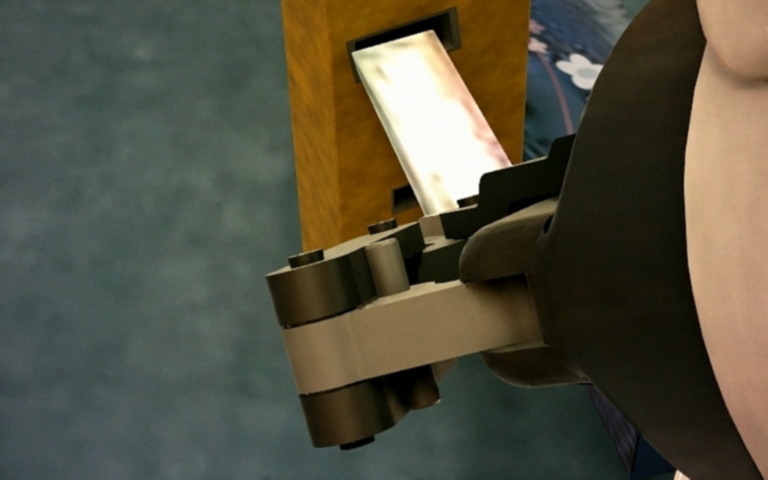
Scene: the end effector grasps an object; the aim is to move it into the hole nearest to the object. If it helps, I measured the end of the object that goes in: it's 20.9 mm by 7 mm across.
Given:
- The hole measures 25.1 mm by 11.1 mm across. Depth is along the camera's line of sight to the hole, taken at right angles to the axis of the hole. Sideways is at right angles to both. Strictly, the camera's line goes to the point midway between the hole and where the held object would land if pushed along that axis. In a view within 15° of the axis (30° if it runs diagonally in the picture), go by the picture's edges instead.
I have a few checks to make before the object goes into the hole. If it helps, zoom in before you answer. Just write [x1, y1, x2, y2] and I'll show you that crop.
[250, 0, 520, 270]
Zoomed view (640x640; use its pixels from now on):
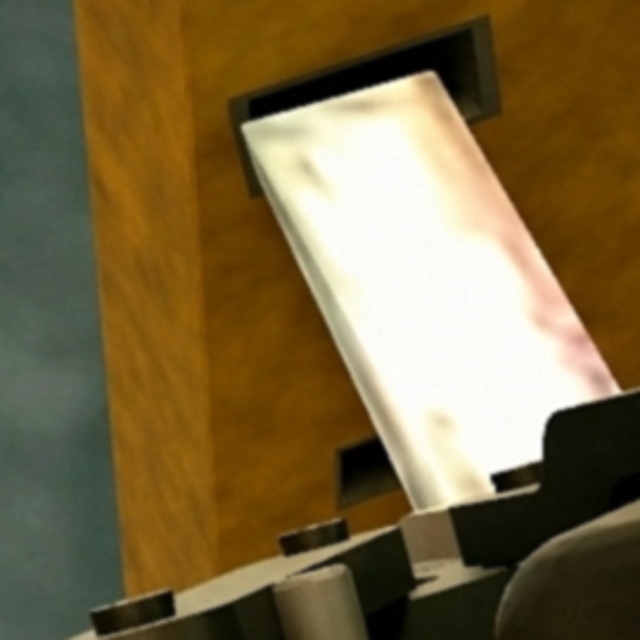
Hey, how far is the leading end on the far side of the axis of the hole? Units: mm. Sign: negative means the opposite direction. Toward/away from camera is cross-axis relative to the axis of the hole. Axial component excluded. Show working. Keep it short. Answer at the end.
Leading end at [339, 121], hole at [368, 107]
Gap along the axis ≈ 4.1 mm
Pushed straight in, it lands at [320, 96]
Its miss has a component of 38.3 px toward the camera
Scale that way ≈ 7.36 px/mm
Offset = 38.3 / 7.36 = 5.2 mm
Final answer: -5.2
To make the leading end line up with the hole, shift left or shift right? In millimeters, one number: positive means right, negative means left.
3.0
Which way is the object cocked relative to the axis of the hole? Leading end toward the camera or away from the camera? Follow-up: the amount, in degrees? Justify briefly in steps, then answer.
If it were straight, the object would be seen about 46° from end-on
It's seen about 50° from end-on
Its rear end leans 50 - 46 = 4° away from the camera, so its leading end points toward the camera
Final answer: 4 degrees toward
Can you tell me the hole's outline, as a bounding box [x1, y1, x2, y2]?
[249, 28, 482, 185]
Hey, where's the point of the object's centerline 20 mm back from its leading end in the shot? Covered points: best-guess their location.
[418, 269]
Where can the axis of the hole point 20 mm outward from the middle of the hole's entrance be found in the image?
[465, 228]
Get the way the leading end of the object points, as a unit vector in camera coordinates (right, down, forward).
[-0.36, -0.75, 0.56]
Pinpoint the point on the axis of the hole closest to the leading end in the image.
[387, 131]
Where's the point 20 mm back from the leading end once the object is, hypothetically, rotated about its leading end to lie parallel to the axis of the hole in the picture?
[437, 244]
